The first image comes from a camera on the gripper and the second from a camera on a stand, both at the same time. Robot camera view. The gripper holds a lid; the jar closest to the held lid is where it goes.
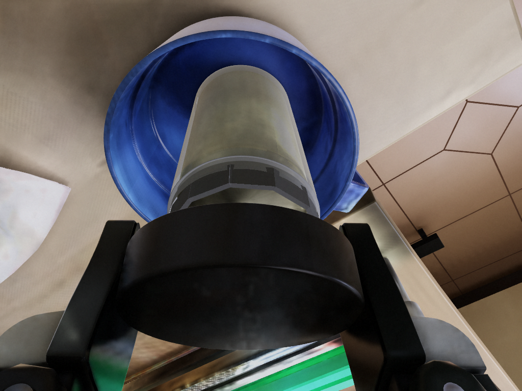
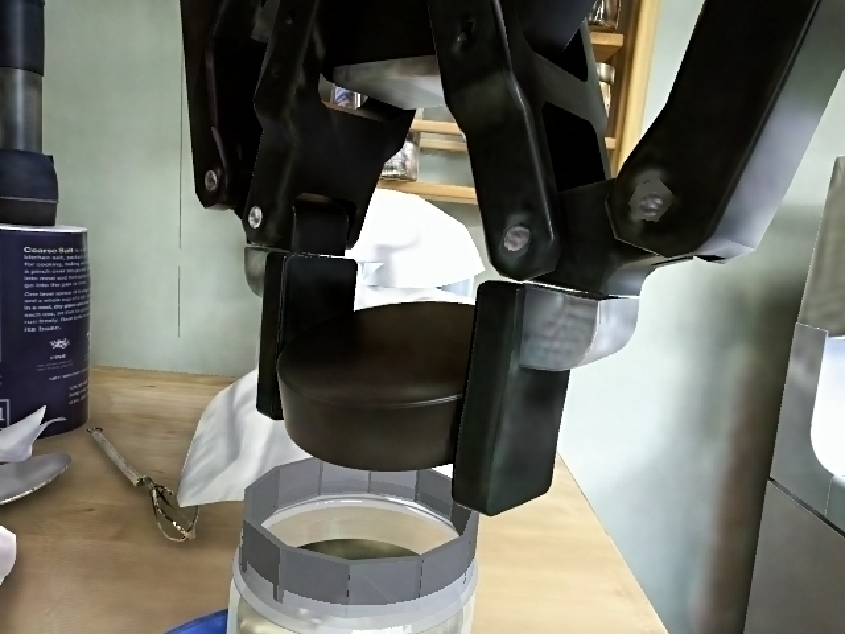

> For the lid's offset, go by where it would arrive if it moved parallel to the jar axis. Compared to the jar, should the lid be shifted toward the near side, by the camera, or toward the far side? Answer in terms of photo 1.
Toward the far side, 11.9 mm.
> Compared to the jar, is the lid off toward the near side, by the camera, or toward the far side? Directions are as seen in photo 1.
Toward the near side, 11.9 mm.
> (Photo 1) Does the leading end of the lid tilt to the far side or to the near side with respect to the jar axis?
near side
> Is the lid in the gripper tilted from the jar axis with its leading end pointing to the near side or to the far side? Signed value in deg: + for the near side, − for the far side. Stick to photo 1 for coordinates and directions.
15
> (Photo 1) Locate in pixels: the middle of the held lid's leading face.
[242, 264]
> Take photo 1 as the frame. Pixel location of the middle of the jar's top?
[244, 246]
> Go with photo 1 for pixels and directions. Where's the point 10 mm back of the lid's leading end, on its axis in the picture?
[242, 305]
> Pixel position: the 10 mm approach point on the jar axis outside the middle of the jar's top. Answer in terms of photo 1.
[244, 272]
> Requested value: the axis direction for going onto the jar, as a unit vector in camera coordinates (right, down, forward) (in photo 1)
[-0.03, -0.60, 0.80]
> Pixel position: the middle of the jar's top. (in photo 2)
[363, 498]
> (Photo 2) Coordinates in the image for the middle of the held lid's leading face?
[408, 400]
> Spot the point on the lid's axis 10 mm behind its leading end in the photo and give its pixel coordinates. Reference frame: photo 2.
[404, 356]
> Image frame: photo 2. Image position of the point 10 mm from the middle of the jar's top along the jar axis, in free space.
[367, 450]
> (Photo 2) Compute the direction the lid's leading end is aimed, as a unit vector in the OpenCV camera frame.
[0.07, 0.94, 0.34]
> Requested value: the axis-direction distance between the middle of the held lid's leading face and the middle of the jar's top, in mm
17.9 mm
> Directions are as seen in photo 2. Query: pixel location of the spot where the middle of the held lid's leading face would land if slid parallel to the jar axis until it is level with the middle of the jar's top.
[401, 481]
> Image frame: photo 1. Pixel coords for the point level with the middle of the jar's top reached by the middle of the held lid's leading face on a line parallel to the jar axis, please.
[242, 215]
